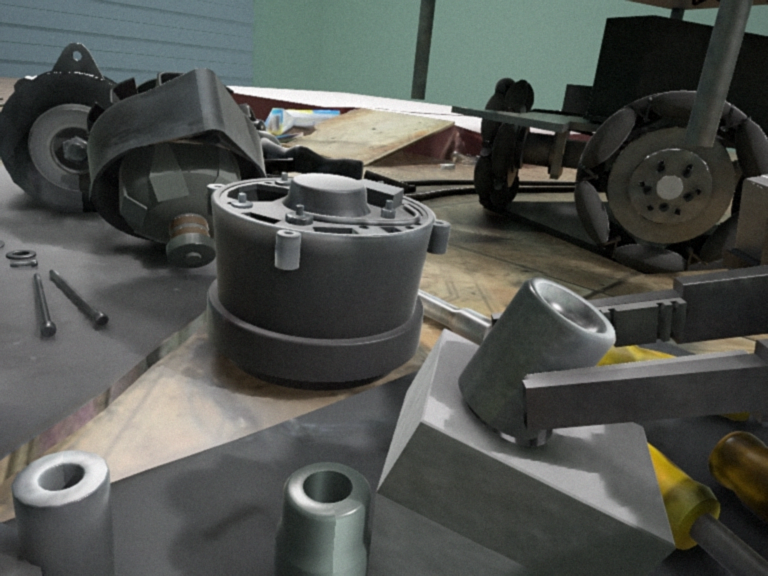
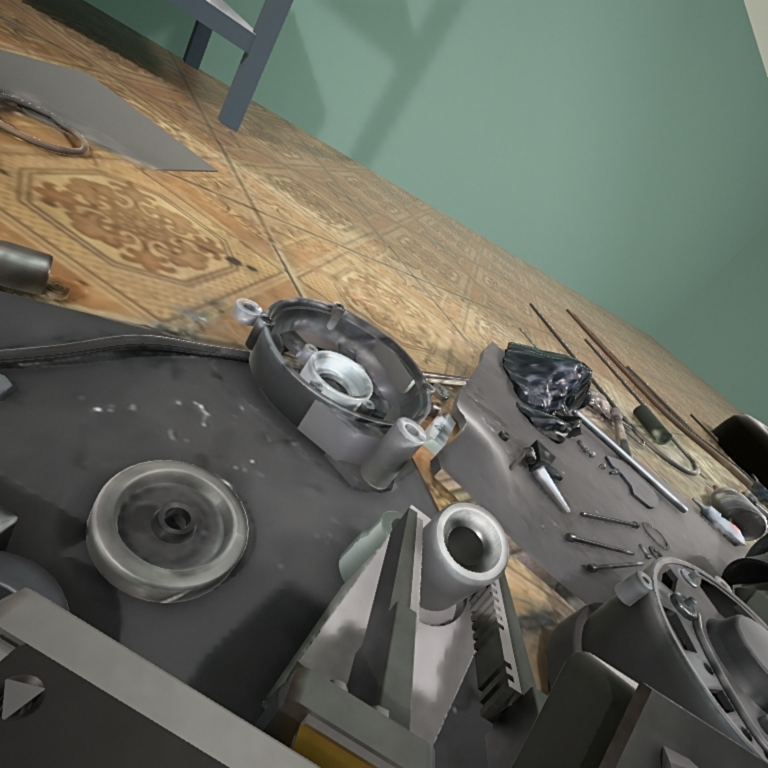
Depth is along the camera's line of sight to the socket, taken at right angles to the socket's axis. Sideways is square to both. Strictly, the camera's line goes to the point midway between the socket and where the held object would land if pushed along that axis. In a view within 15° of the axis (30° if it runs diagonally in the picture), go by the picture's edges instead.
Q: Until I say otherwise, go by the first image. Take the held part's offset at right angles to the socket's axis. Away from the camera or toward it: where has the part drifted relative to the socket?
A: Toward it

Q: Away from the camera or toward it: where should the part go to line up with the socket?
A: Away from it

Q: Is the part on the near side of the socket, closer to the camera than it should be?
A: Yes

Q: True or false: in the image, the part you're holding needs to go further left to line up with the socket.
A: False

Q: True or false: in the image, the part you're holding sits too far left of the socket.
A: True

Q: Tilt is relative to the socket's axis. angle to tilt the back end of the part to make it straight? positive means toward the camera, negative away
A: +4.8°

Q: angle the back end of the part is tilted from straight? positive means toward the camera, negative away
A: -4.8°

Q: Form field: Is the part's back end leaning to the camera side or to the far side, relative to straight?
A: The back end leans 4.8° to the far side.
